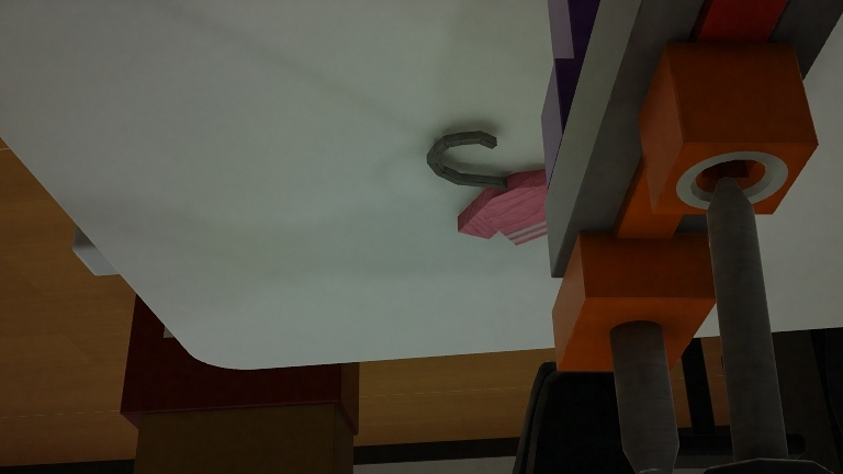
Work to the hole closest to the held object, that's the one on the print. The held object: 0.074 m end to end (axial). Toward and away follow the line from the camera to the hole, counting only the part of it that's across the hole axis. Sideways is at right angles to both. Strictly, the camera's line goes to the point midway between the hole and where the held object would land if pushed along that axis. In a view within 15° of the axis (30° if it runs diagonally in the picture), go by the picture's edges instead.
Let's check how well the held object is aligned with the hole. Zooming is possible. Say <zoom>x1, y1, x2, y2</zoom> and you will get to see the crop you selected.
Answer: <zoom>463, 0, 843, 380</zoom>
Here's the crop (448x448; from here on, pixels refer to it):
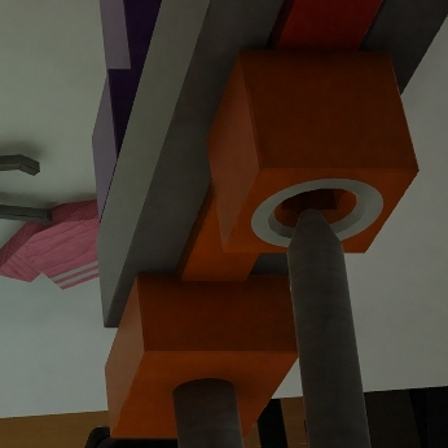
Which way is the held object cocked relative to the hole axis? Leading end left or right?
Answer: Right
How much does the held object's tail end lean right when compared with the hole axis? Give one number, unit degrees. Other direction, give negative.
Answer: -3
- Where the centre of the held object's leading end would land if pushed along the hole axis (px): (306, 191)
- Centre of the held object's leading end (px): (310, 212)
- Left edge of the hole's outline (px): (272, 223)
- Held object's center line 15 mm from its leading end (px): (325, 331)
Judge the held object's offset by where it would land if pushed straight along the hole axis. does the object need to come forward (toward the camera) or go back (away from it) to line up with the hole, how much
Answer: back, 5.4 mm
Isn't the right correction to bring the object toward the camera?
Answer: No
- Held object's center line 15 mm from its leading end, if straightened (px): (333, 330)
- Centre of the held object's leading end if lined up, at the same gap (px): (320, 234)
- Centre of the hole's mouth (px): (316, 214)
